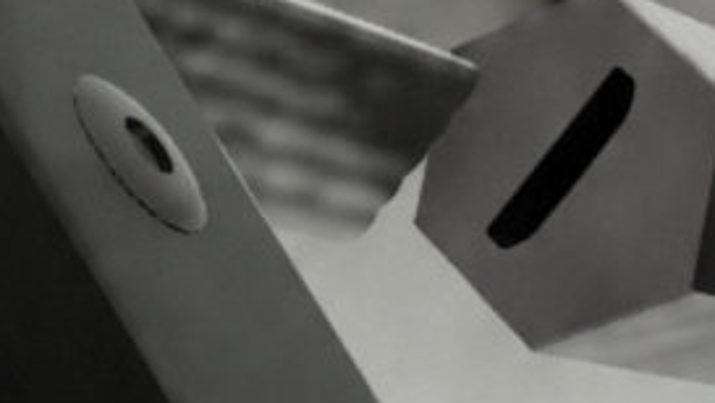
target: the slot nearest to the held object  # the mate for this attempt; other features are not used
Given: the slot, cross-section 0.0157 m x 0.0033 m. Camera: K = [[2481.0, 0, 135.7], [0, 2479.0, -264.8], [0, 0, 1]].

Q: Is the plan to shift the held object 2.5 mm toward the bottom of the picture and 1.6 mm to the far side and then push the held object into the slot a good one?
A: No. That move goes the wrong way. Tilt the held object's rear end 10° to the far side, pivoting on its leading end. Roll it 3° clockwise, as seen from its rear end. Move the held object 2.5 mm toward the top of the picture and 1.6 mm to the far side. Then push it straight in.

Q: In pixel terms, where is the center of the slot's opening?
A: (565, 163)

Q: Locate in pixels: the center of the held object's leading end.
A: (415, 157)

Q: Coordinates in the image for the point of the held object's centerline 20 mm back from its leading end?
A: (283, 115)

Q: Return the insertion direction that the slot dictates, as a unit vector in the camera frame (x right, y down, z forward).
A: [0.61, 0.28, 0.74]

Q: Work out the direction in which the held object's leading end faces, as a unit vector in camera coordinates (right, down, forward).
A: [0.47, 0.26, 0.84]

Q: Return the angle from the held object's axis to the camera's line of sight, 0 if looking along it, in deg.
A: 23

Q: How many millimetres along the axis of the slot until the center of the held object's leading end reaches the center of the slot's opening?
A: 21.3 mm

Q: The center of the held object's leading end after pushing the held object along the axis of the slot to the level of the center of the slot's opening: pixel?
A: (575, 202)

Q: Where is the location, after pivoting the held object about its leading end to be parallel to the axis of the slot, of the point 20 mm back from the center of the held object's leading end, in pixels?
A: (233, 105)
